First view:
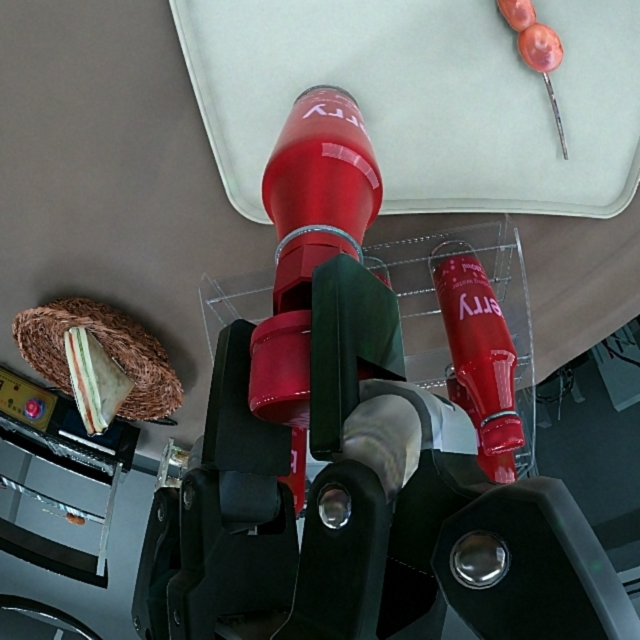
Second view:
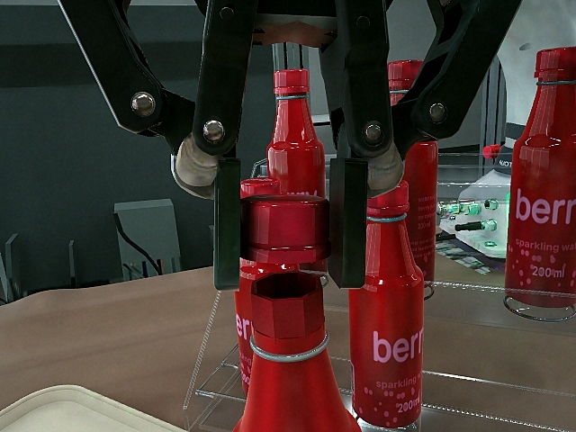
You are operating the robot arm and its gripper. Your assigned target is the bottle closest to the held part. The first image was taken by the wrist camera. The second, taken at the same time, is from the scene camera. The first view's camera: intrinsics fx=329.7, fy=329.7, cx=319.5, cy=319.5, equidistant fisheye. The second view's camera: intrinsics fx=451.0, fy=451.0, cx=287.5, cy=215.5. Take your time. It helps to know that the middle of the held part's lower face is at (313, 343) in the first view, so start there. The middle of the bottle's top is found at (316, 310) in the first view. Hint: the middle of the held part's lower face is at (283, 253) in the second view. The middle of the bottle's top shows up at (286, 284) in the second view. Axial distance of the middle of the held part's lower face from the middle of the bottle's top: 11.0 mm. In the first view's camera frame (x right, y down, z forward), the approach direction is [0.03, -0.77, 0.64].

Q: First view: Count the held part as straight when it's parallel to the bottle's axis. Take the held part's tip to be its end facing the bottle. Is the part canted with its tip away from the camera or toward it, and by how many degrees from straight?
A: Tip toward the camera, 8.6°
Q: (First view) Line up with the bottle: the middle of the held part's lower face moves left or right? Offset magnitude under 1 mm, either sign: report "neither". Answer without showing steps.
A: neither
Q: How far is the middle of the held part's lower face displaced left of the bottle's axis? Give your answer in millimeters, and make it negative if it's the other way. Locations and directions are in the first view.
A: 0.2
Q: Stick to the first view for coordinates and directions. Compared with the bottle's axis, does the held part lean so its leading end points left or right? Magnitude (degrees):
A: 2.4° left
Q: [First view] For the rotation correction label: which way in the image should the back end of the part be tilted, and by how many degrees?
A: Left, 2.4°
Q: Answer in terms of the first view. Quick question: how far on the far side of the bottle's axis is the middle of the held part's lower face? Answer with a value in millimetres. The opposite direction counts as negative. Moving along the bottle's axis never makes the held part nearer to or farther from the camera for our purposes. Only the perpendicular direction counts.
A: -0.4
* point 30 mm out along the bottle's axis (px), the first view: (310, 419)
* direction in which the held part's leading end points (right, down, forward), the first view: [0.00, -0.85, 0.52]
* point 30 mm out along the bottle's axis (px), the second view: (280, 193)
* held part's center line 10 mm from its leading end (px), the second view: (284, 221)
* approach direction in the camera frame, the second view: [0.06, 0.96, 0.26]
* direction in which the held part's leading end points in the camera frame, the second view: [-0.01, 0.99, 0.12]
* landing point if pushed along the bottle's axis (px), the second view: (286, 285)
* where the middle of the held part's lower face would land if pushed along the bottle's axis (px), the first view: (315, 308)
